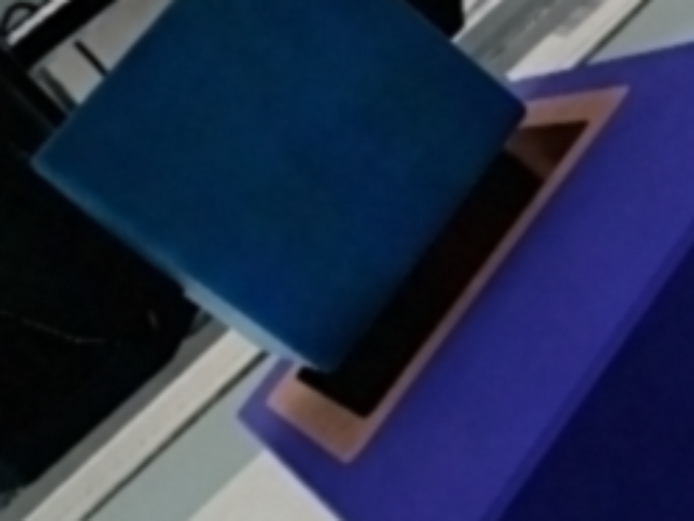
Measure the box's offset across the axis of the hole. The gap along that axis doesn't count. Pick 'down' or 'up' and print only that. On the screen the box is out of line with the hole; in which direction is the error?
down
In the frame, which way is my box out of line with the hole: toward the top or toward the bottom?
bottom
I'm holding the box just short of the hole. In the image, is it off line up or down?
down
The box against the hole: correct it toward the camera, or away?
away
